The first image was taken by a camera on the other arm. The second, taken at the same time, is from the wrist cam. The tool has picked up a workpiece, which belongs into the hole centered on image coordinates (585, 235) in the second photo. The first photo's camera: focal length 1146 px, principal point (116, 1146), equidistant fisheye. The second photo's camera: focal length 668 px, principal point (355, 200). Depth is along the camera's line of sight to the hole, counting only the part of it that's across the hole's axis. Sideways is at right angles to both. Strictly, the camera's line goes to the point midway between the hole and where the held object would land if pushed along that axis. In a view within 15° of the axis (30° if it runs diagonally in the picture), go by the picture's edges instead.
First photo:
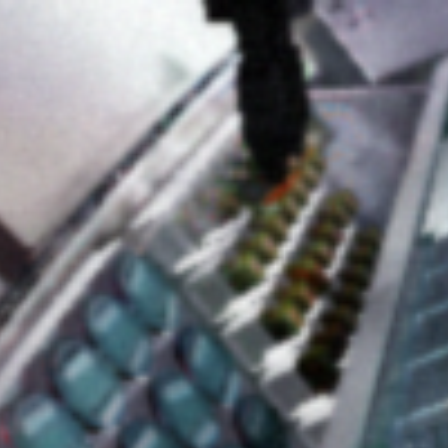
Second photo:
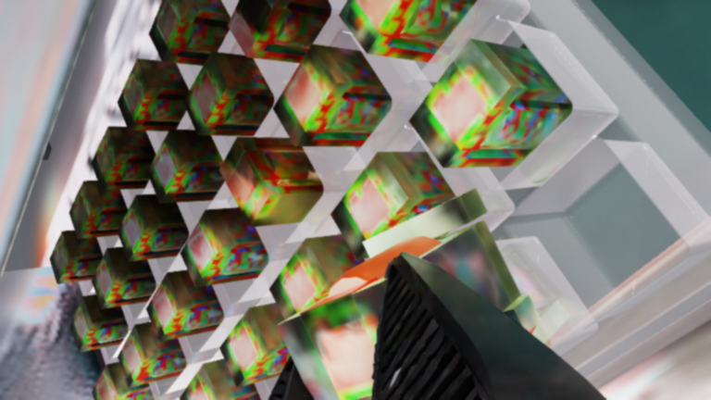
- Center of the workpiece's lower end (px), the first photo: (242, 206)
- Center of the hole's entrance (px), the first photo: (197, 228)
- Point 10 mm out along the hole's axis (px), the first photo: (208, 222)
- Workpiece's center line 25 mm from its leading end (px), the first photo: (265, 185)
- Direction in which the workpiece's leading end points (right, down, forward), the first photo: [-0.55, 0.14, 0.82]
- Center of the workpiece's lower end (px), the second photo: (464, 266)
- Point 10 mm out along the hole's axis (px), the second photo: (567, 238)
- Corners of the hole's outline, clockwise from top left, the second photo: (498, 220), (595, 130), (695, 254), (576, 336)
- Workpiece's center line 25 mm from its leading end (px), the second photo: (415, 301)
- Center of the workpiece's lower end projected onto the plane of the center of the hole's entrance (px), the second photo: (531, 254)
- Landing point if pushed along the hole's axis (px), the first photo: (207, 226)
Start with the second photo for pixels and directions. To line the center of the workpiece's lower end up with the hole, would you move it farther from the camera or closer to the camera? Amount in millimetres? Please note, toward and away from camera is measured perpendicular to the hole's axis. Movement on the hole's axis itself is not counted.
18 mm closer
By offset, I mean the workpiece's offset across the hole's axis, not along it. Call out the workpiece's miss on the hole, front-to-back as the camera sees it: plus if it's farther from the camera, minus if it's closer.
+18 mm
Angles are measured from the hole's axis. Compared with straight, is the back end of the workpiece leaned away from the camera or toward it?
Toward the camera
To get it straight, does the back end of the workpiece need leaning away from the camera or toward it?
Away from the camera
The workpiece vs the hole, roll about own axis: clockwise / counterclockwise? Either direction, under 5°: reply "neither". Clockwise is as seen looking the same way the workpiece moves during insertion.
Clockwise
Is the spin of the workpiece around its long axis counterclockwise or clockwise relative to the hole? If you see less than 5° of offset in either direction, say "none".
Clockwise
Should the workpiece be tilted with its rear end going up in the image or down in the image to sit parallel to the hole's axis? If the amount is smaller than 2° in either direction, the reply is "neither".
Up
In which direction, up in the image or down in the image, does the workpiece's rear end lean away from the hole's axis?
Down
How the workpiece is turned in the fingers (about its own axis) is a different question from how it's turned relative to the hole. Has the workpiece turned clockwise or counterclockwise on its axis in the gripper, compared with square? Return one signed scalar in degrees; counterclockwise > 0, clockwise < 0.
-15
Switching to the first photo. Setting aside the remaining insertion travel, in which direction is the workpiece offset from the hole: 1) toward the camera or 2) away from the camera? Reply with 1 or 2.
2
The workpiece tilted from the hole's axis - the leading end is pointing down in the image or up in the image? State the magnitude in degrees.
14° down
